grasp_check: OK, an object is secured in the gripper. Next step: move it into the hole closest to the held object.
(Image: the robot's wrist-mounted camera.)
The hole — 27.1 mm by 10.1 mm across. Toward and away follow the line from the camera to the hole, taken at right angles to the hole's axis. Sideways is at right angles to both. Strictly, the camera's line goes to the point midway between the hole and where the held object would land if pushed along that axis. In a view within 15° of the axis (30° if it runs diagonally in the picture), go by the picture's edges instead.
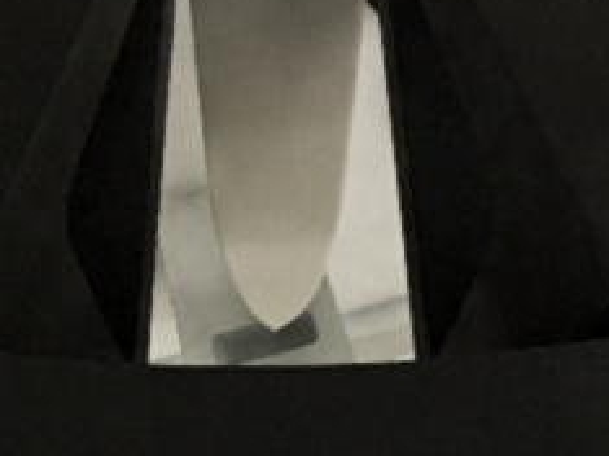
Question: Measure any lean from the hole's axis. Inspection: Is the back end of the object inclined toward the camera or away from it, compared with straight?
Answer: The back end is inclined 5° toward the camera.

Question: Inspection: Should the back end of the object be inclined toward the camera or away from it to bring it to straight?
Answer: The back end should be inclined 5° away from the camera.

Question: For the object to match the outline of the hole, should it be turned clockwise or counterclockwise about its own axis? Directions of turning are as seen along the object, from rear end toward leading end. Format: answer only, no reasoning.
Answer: counterclockwise

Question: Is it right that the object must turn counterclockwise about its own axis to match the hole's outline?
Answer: yes

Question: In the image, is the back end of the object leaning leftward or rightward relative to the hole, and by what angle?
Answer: Rightward, 9°

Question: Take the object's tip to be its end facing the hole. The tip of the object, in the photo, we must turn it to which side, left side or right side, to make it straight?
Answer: right
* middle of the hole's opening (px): (264, 339)
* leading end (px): (274, 324)
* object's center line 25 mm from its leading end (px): (275, 285)
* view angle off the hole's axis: 24 degrees
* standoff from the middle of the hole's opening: 7.8 mm
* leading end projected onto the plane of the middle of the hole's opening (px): (279, 335)
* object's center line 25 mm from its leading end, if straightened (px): (255, 284)
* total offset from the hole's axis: 4.0 mm
